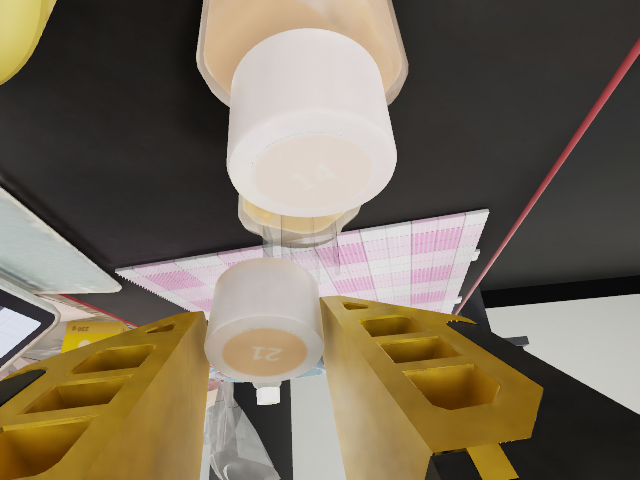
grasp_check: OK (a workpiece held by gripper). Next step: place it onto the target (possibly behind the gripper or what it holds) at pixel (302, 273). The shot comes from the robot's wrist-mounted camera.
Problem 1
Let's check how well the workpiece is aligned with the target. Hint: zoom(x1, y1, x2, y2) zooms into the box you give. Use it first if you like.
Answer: zoom(170, 160, 430, 420)
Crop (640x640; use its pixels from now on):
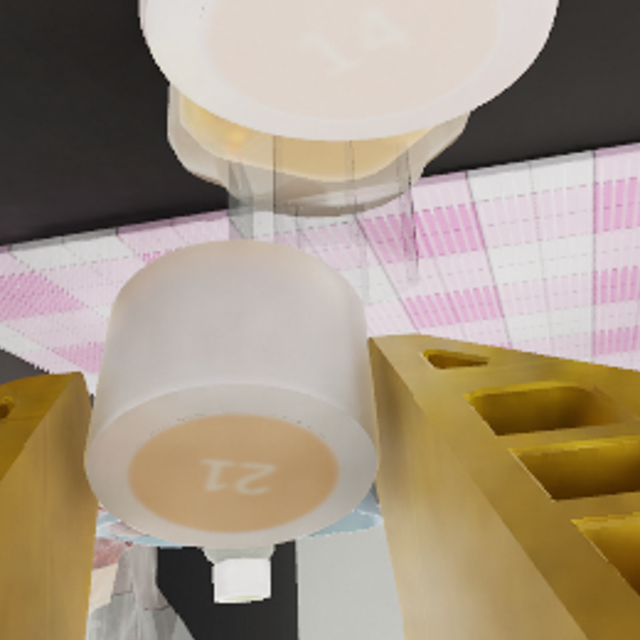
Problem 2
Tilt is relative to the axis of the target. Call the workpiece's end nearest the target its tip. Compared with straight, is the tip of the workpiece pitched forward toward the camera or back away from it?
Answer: The tip is pitched back away from the camera.
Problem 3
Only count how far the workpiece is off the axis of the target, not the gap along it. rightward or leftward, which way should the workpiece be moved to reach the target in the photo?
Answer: rightward
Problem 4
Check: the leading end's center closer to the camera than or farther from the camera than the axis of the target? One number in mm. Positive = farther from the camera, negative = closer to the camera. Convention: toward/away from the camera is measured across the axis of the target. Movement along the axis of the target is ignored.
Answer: -0.9
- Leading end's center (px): x=239, y=330
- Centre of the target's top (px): x=326, y=278
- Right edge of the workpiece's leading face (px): x=366, y=325
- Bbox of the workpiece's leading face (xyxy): [109, 237, 365, 408]
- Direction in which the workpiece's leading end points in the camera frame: [-0.08, -0.64, 0.76]
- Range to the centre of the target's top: 10.7 cm
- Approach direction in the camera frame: [-0.07, -0.89, 0.46]
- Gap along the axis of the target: 6.2 mm
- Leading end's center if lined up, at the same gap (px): x=329, y=329
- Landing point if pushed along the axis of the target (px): x=239, y=278
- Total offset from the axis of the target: 10.1 mm
